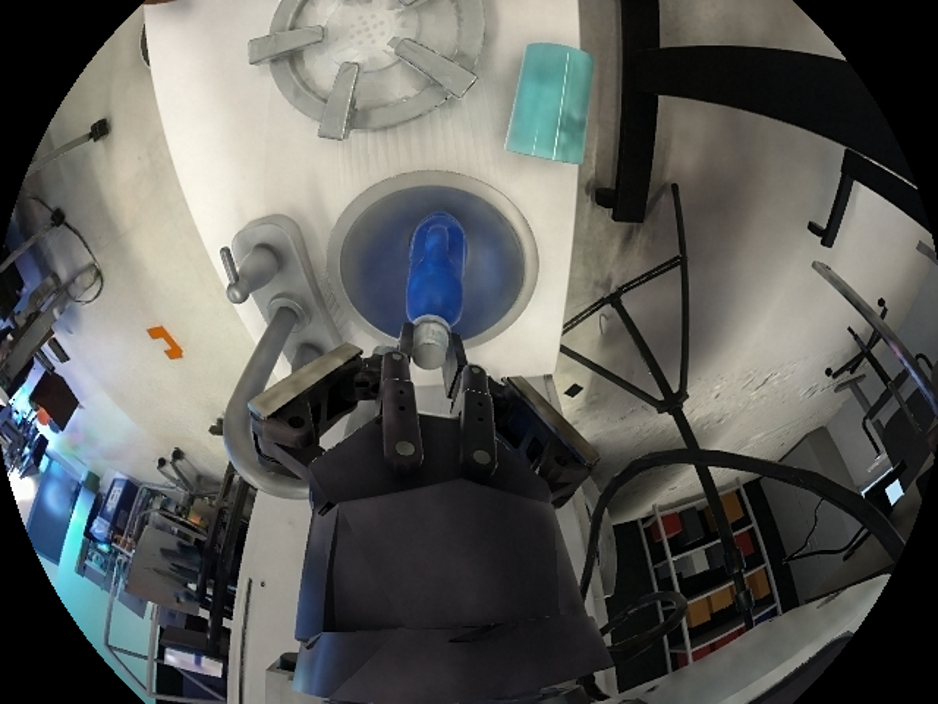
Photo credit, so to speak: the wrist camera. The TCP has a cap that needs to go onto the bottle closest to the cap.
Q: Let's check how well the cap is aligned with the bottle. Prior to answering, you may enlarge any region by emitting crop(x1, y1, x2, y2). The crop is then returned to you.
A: crop(360, 280, 510, 430)
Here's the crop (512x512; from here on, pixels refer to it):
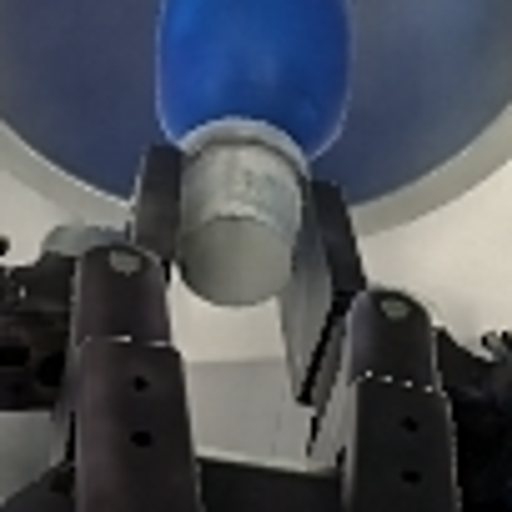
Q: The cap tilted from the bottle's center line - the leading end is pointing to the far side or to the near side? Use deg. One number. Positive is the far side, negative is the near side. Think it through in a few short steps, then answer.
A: Leading end at (236, 179)
20 mm back along its center line: (235, 247)
If it were straight, that would be at (232, 259)
The difference has a component of 11.5 px to the near side
At about 4.44 px/mm, that's 11.5 / 4.44 = 2.6 mm
Its back end leans asin(2.6 / 20) = 7° that way, so its leading end points to the far side
Final answer: 7
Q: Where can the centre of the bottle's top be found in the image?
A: (251, 120)
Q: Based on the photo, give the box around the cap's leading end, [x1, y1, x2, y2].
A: [164, 117, 309, 238]
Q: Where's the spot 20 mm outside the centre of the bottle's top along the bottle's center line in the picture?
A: (247, 190)
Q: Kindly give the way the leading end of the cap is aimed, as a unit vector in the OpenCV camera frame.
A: [-0.09, -0.59, 0.80]
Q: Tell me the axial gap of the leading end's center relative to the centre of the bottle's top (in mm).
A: 17.2 mm
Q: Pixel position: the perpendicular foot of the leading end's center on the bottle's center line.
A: (248, 180)
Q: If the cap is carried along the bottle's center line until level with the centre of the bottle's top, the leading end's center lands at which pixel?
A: (240, 120)
